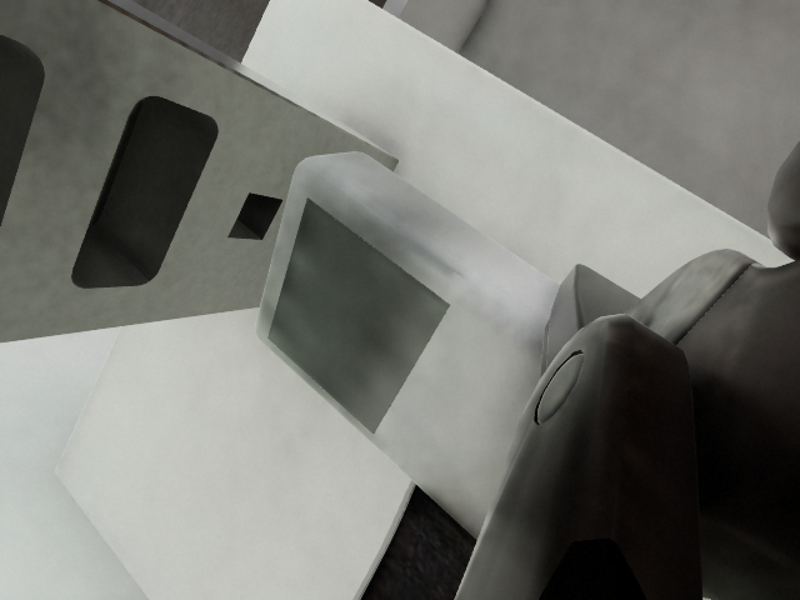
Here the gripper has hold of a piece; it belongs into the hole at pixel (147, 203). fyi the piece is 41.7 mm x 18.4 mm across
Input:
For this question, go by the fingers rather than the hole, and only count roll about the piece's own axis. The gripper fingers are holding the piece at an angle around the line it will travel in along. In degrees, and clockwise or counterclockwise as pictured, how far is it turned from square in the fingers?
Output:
9 degrees, counterclockwise
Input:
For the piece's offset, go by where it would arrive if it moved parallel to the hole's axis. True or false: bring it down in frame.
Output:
True
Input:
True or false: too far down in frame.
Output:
False
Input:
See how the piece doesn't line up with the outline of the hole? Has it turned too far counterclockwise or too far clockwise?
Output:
counterclockwise
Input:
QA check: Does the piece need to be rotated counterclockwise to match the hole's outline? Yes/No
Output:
No
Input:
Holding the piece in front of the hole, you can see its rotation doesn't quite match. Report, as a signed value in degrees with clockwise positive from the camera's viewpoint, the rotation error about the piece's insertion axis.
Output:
-19 degrees
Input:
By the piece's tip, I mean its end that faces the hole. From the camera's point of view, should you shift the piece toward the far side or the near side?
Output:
The near side
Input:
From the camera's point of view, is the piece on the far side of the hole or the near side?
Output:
The far side
